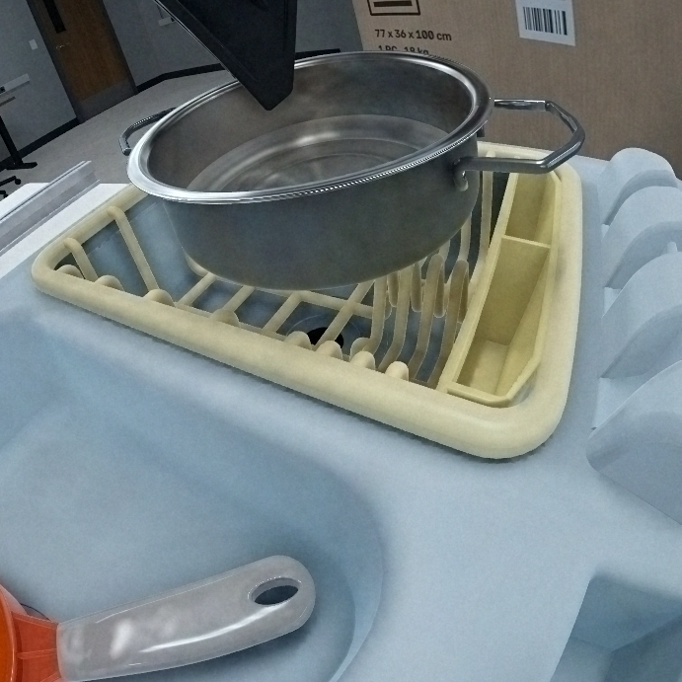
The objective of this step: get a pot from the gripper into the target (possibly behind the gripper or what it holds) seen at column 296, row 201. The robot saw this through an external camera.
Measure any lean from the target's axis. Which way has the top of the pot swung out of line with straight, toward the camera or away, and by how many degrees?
Toward the camera, 3°
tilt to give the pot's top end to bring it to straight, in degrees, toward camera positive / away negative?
-3°
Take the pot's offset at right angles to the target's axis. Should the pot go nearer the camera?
No
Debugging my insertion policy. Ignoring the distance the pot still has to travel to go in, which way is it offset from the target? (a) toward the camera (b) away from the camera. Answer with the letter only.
a
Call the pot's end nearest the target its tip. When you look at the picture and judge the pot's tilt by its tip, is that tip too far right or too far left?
The tip is too far right.
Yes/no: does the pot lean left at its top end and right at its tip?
yes
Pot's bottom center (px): (325, 195)
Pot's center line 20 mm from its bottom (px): (310, 135)
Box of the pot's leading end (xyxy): [188, 134, 471, 294]
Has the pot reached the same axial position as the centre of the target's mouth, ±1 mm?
No
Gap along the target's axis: 8.2 mm
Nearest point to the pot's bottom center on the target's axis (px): (291, 179)
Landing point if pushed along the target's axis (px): (329, 219)
